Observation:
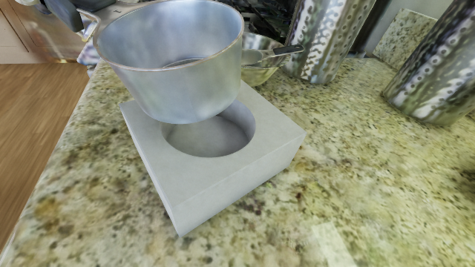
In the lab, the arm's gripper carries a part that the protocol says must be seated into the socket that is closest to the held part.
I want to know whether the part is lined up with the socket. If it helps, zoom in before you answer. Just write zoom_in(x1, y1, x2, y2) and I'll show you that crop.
zoom_in(50, 0, 270, 220)
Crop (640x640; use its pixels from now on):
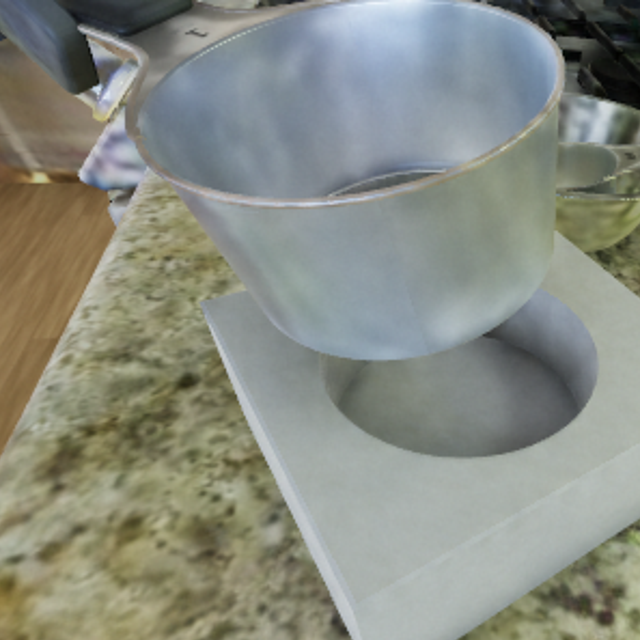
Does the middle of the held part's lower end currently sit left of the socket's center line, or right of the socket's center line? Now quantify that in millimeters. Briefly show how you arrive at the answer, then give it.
Bottom at (408, 252), socket at (464, 347)
Gap along the axis ≈ 28.7 mm
Pushed straight in, it lands at (413, 331)
Its miss has a component of 50.3 px left
Scale that way ≈ 3.28 px/mm
Offset = 50.3 / 3.28 = 15.3 mm
So: 15.3 mm left
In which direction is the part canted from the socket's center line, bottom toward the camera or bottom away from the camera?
Away
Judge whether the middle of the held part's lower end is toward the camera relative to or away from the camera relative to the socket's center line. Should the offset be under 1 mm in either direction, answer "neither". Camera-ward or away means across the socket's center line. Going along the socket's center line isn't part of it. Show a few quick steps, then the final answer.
Bottom at (408, 252), socket at (464, 347)
Gap along the axis ≈ 28.7 mm
Pushed straight in, it lands at (413, 331)
Its miss has a component of 15.9 px away from the camera
Scale that way ≈ 2.14 px/mm
Offset = 15.9 / 2.14 = 7.4 mm
So: Away
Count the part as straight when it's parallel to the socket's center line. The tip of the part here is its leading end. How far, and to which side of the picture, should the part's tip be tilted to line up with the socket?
10° to the left
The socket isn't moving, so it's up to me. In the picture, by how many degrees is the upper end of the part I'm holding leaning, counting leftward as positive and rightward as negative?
10°
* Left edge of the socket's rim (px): (319, 347)
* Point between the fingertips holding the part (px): (129, 41)
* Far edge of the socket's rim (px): (459, 268)
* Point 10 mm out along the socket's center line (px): (464, 322)
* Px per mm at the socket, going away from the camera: 2.2
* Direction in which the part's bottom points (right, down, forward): [0.04, 0.59, 0.80]
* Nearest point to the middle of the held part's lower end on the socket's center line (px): (466, 269)
